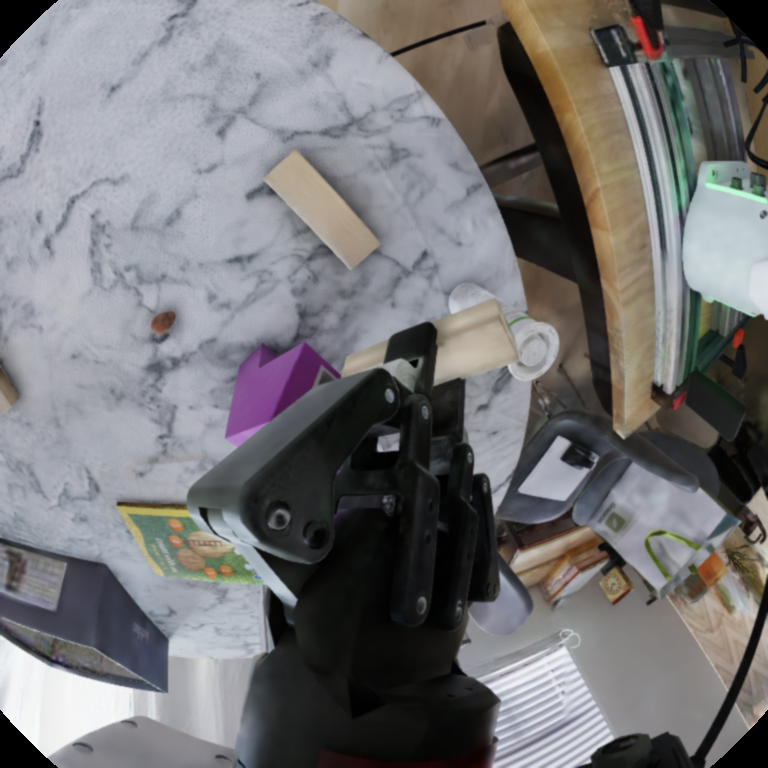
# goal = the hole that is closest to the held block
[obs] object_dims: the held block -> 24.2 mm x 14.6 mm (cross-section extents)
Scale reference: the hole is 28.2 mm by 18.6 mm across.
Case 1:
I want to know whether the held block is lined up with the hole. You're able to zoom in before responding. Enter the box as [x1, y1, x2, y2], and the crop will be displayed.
[260, 210, 600, 550]
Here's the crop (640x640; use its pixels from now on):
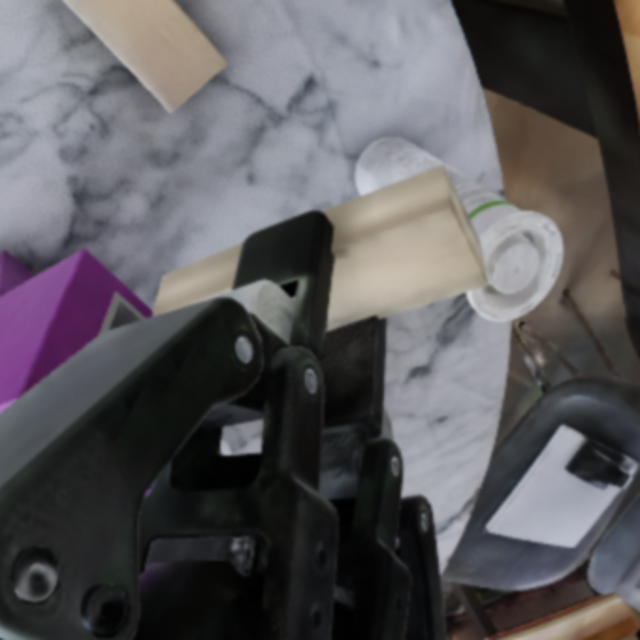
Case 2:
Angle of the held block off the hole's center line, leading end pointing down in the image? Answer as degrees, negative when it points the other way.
-1
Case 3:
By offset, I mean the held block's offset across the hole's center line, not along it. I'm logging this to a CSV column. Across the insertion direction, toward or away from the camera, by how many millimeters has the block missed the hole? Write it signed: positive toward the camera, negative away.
-1.5
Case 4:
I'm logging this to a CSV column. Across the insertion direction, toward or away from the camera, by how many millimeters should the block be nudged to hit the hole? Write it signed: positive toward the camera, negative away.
1.5
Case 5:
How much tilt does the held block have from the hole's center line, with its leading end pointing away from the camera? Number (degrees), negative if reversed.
-4
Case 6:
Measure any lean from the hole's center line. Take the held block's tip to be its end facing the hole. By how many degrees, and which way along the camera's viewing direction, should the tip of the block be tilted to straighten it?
4° away from the camera
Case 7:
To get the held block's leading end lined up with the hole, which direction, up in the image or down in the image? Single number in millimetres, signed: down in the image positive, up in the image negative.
+4.6
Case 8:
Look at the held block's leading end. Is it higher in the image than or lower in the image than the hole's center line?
higher
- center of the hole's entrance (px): (146, 357)
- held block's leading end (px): (185, 324)
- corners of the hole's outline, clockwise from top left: (120, 300), (186, 360), (172, 413), (99, 355)
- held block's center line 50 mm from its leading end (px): (362, 261)
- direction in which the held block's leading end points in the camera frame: [-0.83, 0.28, 0.49]
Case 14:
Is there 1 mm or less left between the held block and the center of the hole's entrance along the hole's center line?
no
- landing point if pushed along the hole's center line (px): (143, 340)
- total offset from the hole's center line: 4.9 mm
